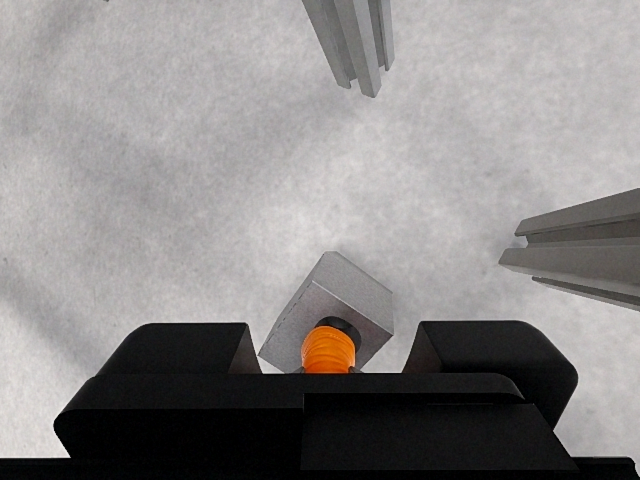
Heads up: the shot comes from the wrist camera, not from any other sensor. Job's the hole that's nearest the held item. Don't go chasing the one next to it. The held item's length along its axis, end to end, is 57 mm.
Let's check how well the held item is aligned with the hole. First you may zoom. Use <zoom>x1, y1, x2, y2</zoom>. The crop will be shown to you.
<zoom>270, 280, 400, 410</zoom>
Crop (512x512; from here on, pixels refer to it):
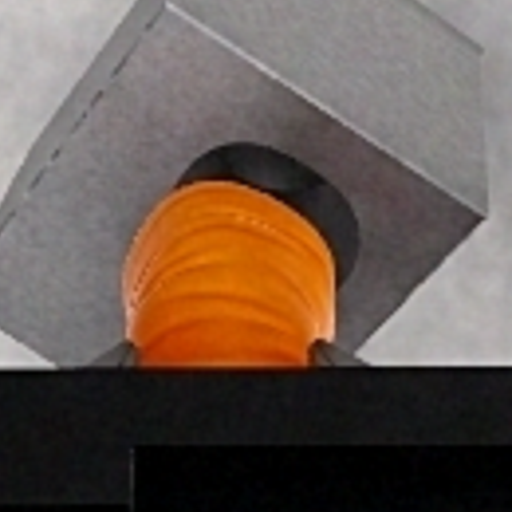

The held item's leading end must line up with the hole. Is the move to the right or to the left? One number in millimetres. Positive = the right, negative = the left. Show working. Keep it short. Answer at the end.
Leading end at (224, 273), hole at (255, 232)
Gap along the axis ≈ 14.9 mm
Pushed straight in, it lands at (239, 210)
Its miss has a component of 19.9 px to the left
Scale that way ≈ 6.25 px/mm
Offset = 19.9 / 6.25 = 3.2 mm
Final answer: 3.2

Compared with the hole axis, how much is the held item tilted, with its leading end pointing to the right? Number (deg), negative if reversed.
-8

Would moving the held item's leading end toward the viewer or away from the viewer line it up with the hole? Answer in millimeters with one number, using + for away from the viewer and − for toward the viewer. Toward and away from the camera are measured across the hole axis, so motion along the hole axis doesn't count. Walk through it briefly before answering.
Leading end at (224, 273), hole at (255, 232)
Gap along the axis ≈ 14.9 mm
Pushed straight in, it lands at (239, 210)
Its miss has a component of 17.0 px toward the viewer
Scale that way ≈ 5.06 px/mm
Offset = 17.0 / 5.06 = 3.4 mm
Final answer: 3.4

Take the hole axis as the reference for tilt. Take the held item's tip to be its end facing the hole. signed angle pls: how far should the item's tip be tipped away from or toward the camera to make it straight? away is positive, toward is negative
-8°

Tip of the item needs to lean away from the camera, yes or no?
No
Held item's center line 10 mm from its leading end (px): (224, 315)
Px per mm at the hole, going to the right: 6.2
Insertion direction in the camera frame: [0.19, -0.34, 0.92]
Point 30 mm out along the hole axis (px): (224, 372)
